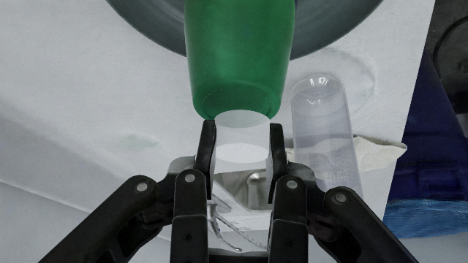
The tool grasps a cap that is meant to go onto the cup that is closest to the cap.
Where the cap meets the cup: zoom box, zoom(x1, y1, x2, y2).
zoom(150, 0, 340, 190)
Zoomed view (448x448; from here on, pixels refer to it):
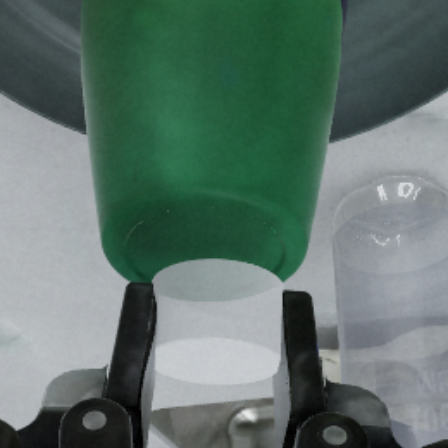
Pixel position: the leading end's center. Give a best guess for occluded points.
[217, 289]
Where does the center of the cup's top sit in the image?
[204, 252]
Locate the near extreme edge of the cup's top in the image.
[204, 188]
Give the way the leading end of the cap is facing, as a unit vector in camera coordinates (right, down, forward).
[0.05, -0.92, 0.39]
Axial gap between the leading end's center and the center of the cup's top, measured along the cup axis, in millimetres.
18 mm
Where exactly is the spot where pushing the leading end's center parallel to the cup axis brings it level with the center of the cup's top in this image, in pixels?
[218, 224]
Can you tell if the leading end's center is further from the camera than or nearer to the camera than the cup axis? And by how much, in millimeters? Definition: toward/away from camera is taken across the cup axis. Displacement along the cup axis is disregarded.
Nearer, 12 mm
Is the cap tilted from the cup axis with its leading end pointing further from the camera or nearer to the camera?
Nearer
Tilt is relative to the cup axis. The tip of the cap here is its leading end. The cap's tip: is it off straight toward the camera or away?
Toward, by 5.4°.
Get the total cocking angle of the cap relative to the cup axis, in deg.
5.5°
